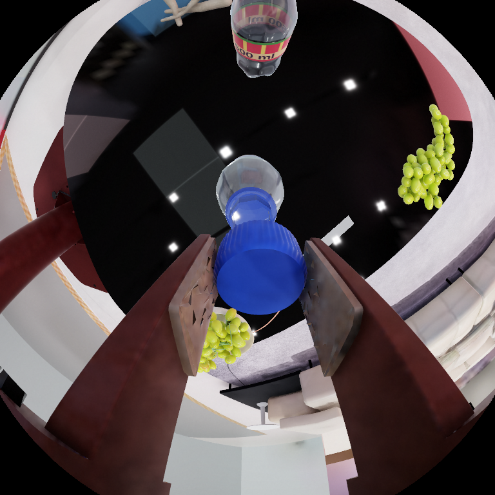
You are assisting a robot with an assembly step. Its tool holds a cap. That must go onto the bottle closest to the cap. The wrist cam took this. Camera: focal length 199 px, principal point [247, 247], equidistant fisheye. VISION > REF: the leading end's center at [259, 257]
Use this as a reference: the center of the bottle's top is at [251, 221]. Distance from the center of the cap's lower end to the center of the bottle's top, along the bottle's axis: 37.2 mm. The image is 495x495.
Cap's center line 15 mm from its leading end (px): [260, 284]
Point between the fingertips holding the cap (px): [259, 267]
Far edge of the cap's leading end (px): [260, 287]
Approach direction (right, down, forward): [0.00, -0.47, 0.88]
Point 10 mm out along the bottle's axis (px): [251, 229]
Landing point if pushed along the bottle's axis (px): [255, 221]
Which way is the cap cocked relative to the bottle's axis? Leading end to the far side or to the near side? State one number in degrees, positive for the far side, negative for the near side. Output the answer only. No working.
-3
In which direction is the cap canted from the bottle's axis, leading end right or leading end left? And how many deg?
Right, 1°
